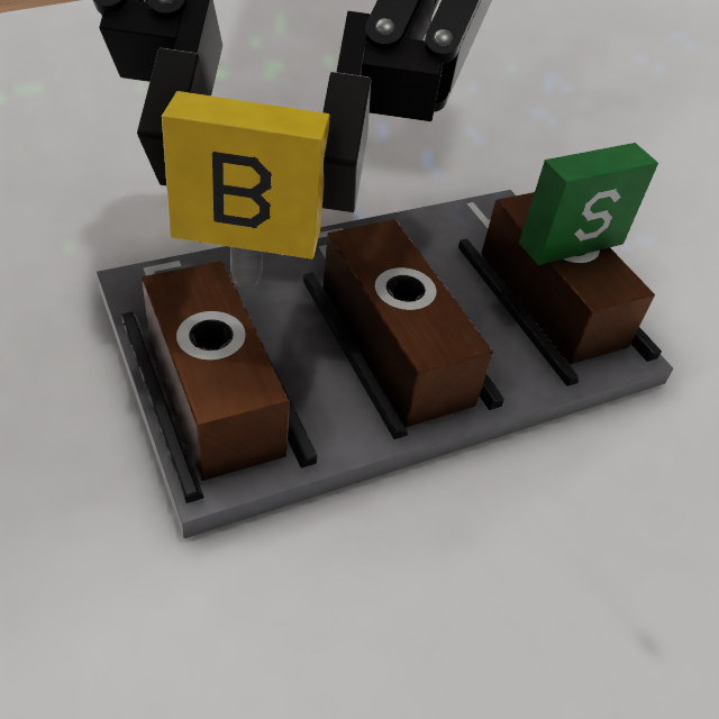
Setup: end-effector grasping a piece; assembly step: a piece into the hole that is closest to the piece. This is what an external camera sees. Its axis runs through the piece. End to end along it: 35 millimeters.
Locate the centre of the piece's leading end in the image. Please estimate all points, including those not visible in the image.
(246, 281)

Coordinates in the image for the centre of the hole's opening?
(211, 334)

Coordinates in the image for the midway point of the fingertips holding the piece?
(252, 176)

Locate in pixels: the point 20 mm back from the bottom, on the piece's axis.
(247, 193)

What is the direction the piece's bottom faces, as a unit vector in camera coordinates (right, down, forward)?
[-0.10, 0.71, 0.69]

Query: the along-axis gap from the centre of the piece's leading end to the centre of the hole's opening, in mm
15.3

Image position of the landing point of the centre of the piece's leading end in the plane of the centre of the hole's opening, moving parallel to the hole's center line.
(246, 337)

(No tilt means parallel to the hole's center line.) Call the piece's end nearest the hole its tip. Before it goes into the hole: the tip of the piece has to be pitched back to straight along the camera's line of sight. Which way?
Away from the lens

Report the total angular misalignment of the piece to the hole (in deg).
3
